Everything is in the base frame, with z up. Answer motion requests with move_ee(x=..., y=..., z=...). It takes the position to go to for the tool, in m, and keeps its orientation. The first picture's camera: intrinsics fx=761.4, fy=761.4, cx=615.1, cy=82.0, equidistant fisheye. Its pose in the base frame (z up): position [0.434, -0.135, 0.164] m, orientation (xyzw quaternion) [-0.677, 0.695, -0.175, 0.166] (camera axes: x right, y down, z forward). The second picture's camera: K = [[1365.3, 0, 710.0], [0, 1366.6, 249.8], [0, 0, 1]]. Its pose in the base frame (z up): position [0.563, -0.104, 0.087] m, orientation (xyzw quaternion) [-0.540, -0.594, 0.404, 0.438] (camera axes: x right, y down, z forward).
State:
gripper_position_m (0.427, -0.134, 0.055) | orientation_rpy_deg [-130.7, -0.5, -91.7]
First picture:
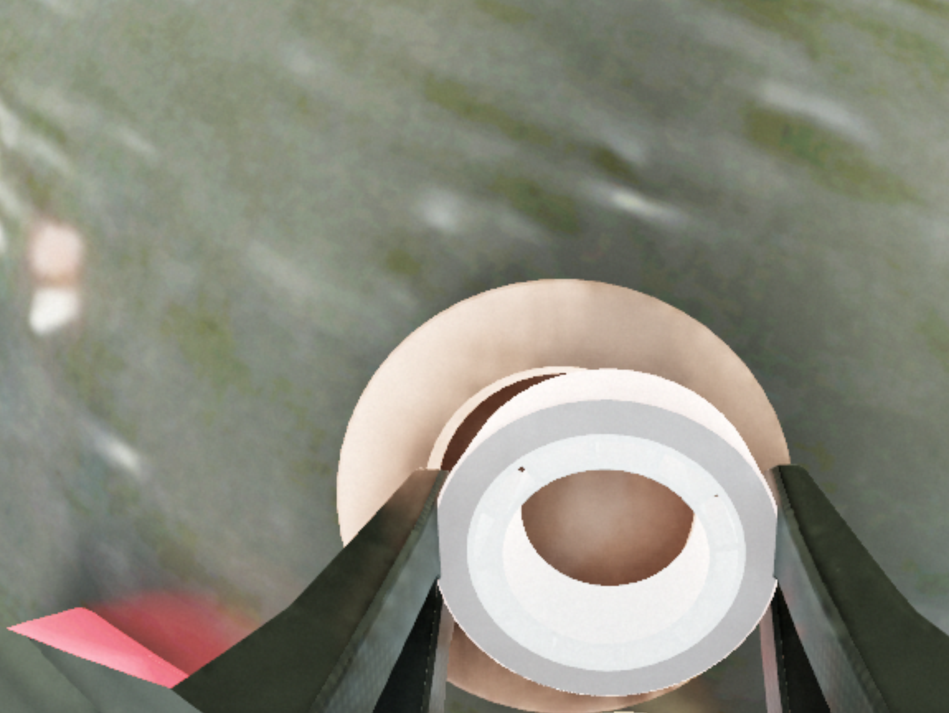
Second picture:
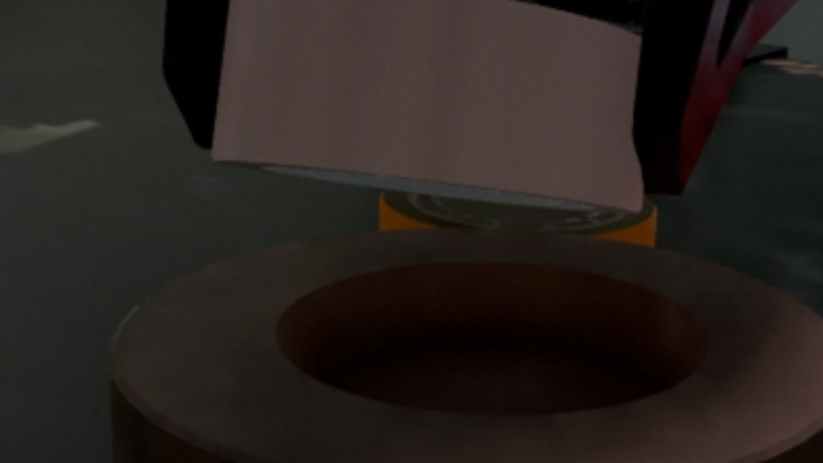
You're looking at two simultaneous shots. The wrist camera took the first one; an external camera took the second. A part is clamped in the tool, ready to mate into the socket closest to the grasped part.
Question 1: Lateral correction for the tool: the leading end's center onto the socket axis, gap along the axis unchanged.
move_ee(x=0.428, y=-0.126, z=0.055)
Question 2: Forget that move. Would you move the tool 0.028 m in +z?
move_ee(x=0.427, y=-0.134, z=0.083)
